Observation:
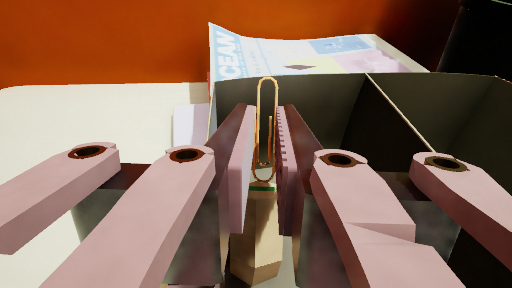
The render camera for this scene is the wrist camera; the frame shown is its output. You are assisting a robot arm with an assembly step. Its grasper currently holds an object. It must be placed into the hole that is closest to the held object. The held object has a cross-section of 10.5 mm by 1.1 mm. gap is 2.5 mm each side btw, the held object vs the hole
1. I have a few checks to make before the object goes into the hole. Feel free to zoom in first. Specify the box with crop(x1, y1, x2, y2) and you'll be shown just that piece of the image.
crop(210, 110, 320, 220)
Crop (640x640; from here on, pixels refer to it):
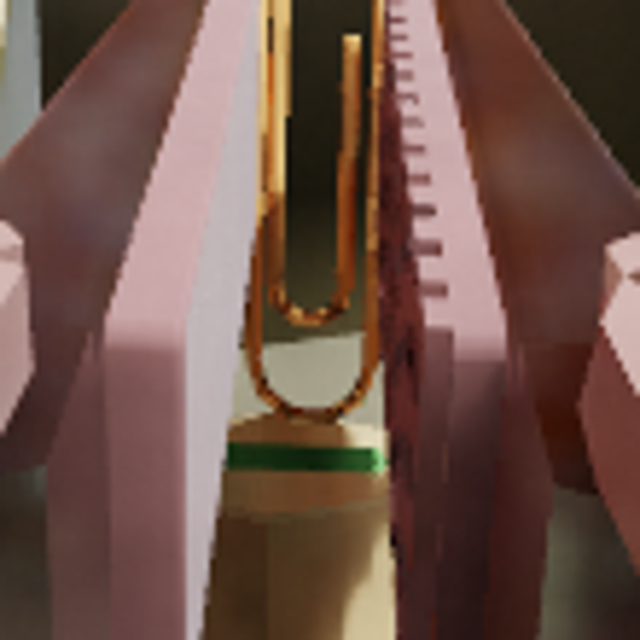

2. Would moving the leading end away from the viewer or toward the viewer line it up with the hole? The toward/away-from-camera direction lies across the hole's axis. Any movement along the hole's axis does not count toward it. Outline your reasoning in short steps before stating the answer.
Leading end at (309, 423), hole at (278, 457)
Gap along the axis ≈ 2.1 mm
Pushed straight in, it lands at (309, 448)
Its miss has a component of 8.8 px away from the viewer
Scale that way ≈ 3.89 px/mm
Offset = 8.8 / 3.89 = 2.3 mm
=> toward

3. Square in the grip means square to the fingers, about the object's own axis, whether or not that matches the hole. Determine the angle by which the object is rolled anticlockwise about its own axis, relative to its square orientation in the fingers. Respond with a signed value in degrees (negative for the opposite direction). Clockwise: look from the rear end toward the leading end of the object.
-5
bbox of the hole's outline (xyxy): [173, 442, 379, 472]
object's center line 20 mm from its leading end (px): (316, 173)
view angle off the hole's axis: 72°
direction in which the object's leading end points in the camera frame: [-0.02, 0.98, 0.19]
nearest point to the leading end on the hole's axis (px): (278, 430)
